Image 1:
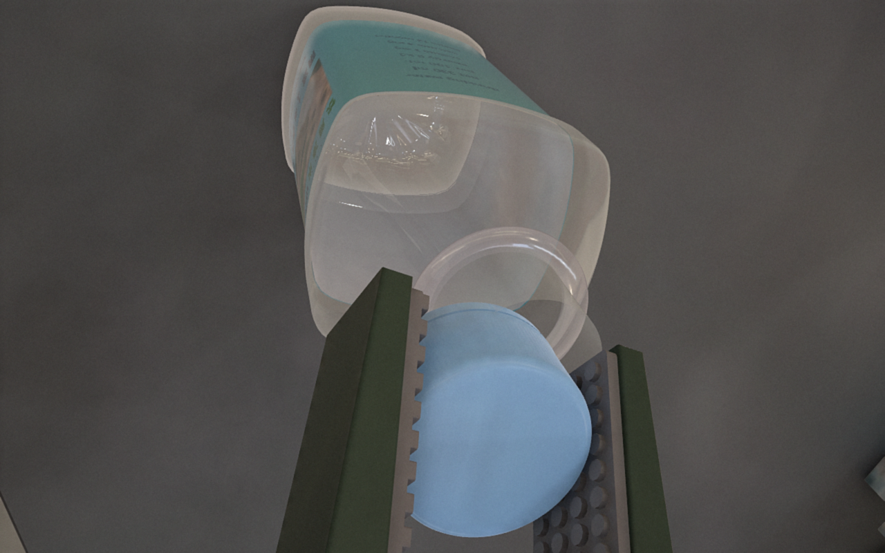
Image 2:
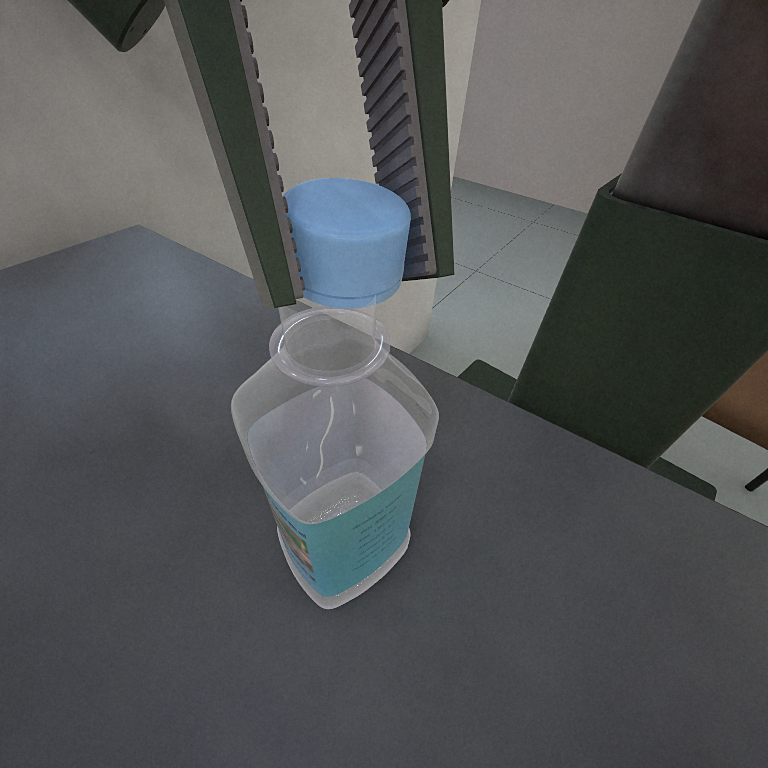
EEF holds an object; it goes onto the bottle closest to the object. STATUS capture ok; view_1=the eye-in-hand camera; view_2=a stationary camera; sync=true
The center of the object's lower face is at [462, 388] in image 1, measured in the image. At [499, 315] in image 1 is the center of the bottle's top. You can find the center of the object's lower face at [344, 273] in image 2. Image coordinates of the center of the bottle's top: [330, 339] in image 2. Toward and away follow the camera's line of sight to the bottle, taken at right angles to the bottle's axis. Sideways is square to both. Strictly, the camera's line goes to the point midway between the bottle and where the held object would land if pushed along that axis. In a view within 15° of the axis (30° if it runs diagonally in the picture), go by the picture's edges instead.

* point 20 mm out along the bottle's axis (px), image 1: [534, 377]
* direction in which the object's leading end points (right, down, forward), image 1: [-0.22, -0.38, 0.90]
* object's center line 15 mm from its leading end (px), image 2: [346, 218]
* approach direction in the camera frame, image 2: [-0.05, 0.69, 0.72]
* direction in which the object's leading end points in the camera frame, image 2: [-0.11, 0.65, 0.75]
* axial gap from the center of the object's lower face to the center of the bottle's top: 14.7 mm
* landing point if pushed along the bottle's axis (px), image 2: [345, 317]
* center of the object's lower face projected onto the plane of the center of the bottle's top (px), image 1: [442, 341]

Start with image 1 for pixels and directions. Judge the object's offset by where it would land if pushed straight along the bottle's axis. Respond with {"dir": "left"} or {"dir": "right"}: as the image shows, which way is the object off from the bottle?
{"dir": "left"}

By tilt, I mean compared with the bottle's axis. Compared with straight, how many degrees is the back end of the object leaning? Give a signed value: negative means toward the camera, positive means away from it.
-4.2°

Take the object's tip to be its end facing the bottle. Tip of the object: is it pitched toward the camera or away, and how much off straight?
Away, 4.2°

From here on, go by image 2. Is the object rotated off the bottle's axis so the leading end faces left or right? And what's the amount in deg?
left, 3.1°

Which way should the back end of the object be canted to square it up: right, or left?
It should be canted left.
